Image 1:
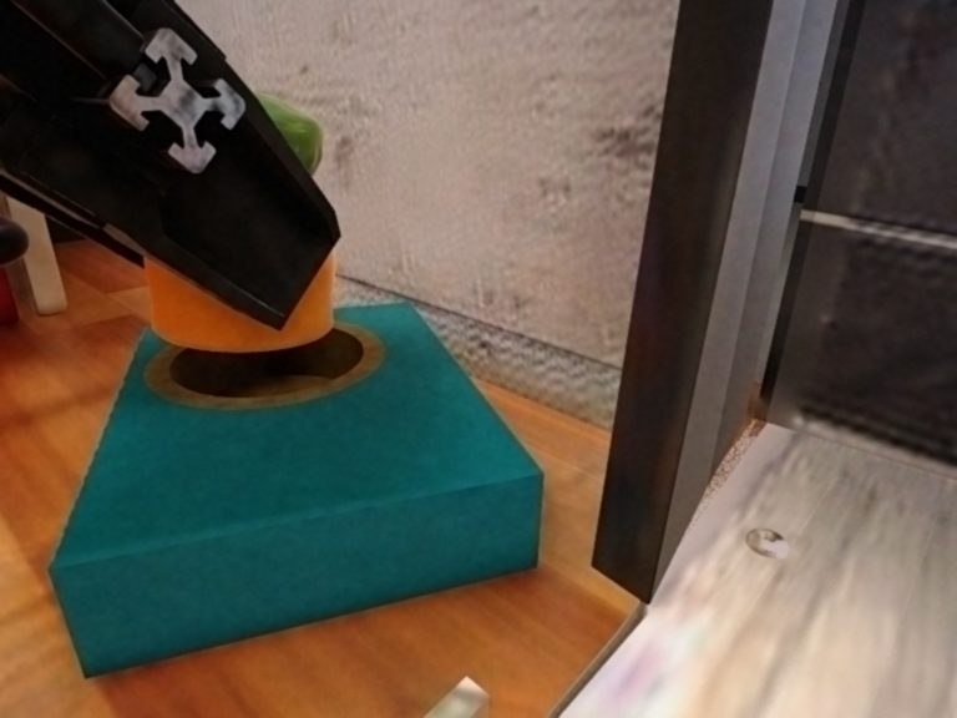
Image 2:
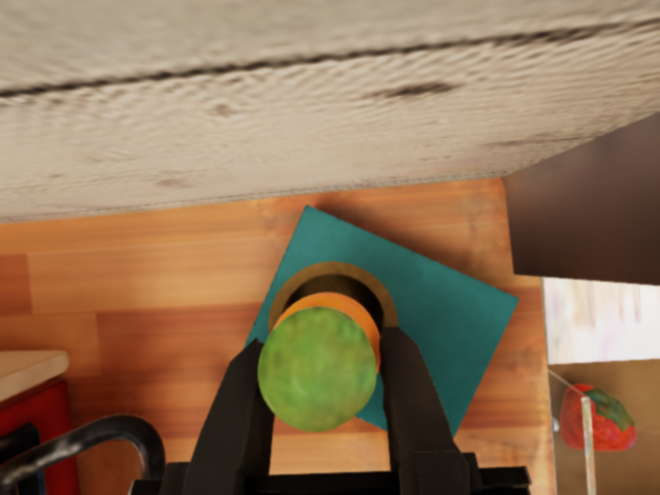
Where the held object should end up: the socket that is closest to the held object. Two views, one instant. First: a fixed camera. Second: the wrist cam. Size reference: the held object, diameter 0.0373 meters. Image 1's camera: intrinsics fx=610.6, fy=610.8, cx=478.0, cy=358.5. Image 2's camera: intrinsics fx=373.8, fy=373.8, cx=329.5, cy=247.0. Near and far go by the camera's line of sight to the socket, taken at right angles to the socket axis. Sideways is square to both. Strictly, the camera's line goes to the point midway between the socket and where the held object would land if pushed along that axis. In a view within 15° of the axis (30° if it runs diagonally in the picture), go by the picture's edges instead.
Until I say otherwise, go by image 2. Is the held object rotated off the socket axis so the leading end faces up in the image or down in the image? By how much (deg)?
down, 6 degrees
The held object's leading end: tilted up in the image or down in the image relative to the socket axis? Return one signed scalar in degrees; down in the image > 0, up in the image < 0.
6
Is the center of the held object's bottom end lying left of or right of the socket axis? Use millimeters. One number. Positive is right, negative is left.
-1.0
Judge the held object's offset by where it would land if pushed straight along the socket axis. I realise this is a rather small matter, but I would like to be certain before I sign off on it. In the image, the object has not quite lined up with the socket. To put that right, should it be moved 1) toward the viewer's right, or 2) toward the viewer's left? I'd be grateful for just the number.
1
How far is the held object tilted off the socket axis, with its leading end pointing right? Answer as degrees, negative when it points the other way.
0
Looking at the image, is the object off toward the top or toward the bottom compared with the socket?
It's off toward the bottom of the image.
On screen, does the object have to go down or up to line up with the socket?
Up
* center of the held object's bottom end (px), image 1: [247, 325]
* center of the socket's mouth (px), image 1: [270, 355]
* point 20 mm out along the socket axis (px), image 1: [259, 269]
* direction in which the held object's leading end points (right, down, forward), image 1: [-0.09, 0.94, 0.34]
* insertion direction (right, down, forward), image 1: [-0.02, 0.92, 0.40]
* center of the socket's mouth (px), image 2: [332, 326]
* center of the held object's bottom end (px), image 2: [328, 341]
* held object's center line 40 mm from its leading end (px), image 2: [318, 367]
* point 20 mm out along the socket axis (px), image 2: [329, 339]
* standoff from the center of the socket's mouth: 8.0 mm
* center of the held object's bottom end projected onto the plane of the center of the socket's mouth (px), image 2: [330, 336]
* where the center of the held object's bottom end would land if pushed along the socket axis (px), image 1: [251, 358]
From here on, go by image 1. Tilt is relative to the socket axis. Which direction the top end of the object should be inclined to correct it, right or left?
It should be inclined to the left.
